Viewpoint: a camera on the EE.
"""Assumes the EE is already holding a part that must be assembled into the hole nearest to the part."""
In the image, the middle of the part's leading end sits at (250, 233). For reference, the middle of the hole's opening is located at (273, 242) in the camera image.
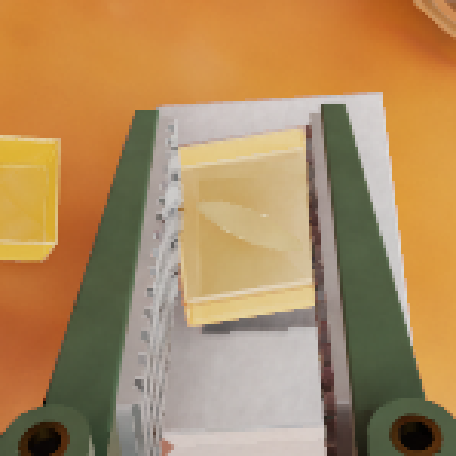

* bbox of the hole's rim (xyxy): [193, 157, 359, 333]
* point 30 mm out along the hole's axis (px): (269, 200)
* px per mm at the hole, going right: 5.0
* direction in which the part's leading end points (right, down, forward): [0.07, 0.50, 0.86]
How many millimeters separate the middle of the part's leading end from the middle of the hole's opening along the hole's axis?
Unclear from nearly end-on: about 0 to 12 mm. A side view would settle it.
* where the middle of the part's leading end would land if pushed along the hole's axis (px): (250, 235)
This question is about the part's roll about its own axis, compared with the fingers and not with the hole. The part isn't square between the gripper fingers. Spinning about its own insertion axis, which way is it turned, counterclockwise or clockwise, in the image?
counterclockwise
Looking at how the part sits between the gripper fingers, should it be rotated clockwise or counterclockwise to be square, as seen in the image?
Clockwise
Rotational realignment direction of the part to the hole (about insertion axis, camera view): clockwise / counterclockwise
clockwise
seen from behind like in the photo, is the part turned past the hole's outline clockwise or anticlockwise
anticlockwise
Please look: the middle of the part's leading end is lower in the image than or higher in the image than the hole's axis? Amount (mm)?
higher, 1.4 mm
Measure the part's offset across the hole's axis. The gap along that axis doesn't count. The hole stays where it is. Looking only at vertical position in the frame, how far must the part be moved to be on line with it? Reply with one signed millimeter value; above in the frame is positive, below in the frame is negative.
-1.4 mm
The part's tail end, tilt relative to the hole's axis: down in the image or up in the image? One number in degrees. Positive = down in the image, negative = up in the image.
-1.1
